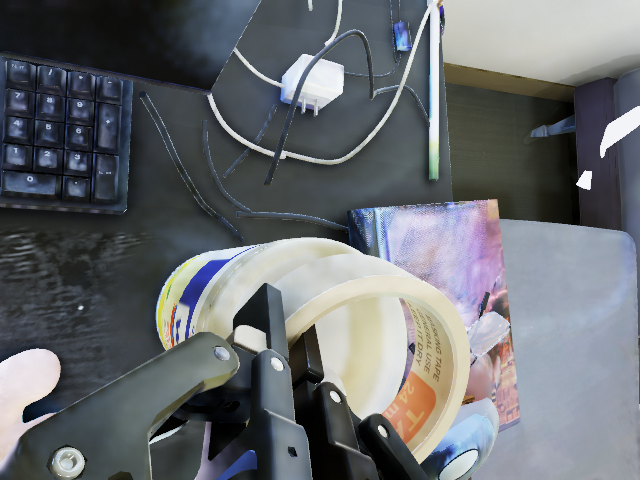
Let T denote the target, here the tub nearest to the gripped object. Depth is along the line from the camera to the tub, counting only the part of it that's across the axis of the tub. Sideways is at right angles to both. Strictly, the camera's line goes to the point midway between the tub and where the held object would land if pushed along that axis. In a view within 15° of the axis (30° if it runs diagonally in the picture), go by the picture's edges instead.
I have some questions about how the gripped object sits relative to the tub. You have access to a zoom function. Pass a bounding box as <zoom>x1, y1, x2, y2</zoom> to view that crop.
<zoom>180, 110, 550, 480</zoom>
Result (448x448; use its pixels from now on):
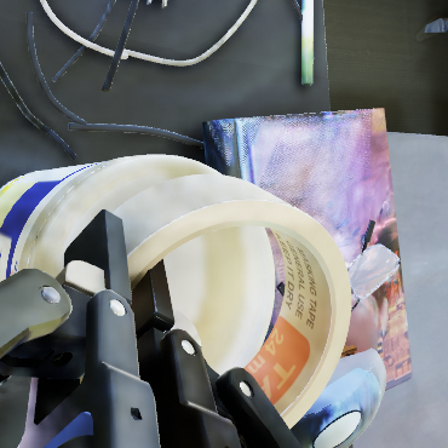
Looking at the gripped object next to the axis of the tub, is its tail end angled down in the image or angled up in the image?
down
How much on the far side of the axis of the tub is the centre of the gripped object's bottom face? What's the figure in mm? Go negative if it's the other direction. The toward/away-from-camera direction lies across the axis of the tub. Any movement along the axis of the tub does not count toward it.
+0.7
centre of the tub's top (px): (166, 290)
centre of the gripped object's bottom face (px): (190, 302)
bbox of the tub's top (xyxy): [31, 157, 275, 429]
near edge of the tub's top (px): (42, 242)
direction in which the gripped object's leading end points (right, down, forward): [-0.36, -0.23, 0.91]
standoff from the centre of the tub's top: 20.7 mm
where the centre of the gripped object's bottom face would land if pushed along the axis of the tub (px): (166, 293)
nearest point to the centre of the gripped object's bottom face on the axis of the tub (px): (190, 299)
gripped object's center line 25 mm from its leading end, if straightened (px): (226, 316)
